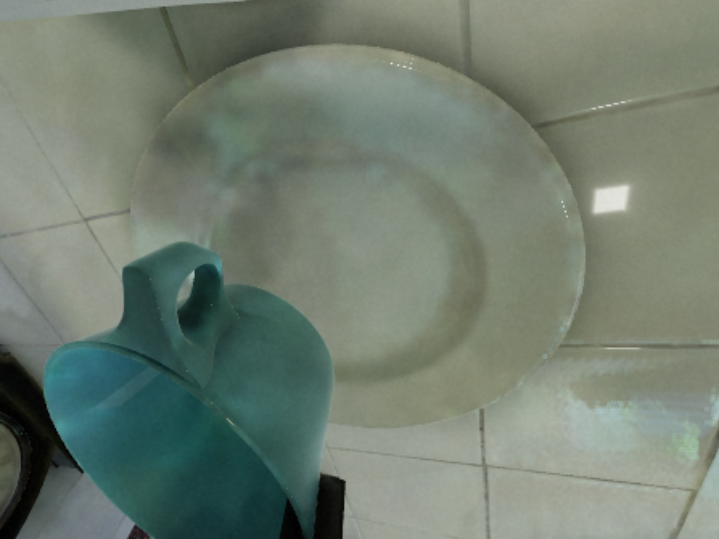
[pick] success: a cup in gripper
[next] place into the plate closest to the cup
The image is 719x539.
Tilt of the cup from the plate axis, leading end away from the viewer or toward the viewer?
away
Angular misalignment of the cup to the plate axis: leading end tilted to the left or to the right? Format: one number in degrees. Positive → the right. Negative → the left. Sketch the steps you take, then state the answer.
Leading end at x=260, y=350
50 mm back along its center line: x=189, y=441
If it were straight, that would be at x=209, y=457
The difference has a component of 24.1 px to the left
At about 3.0 px/mm, that's 24.1 / 3.0 = 8.0 mm
Its tail end leans asin(8.0 / 50) = 9° that way, so its leading end points to the right
Final answer: 9
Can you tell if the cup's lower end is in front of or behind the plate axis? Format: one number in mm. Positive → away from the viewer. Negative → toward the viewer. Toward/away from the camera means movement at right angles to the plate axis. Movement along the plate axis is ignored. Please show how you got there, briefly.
Leading end at x=260, y=350, plate at x=320, y=297
Gap along the axis ≈ 41.3 mm
Pushed straight in, it lands at x=287, y=293
Its miss has a component of 9.1 px away from the viewer
Scale that way ≈ 1.5 px/mm
Offset = 9.1 / 1.5 = 6.1 mm
Final answer: 6.1
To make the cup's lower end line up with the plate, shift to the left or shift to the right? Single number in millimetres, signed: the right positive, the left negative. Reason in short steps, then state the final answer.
Leading end at x=260, y=350, plate at x=320, y=297
Gap along the axis ≈ 41.3 mm
Pushed straight in, it lands at x=287, y=293
Its miss has a component of 31.6 px to the left
Scale that way ≈ 1.99 px/mm
Offset = 31.6 / 1.99 = 15.9 mm
Final answer: 15.9
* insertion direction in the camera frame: [0.32, -0.57, 0.75]
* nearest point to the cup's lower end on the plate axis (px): x=298, y=357
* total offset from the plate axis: 17.0 mm
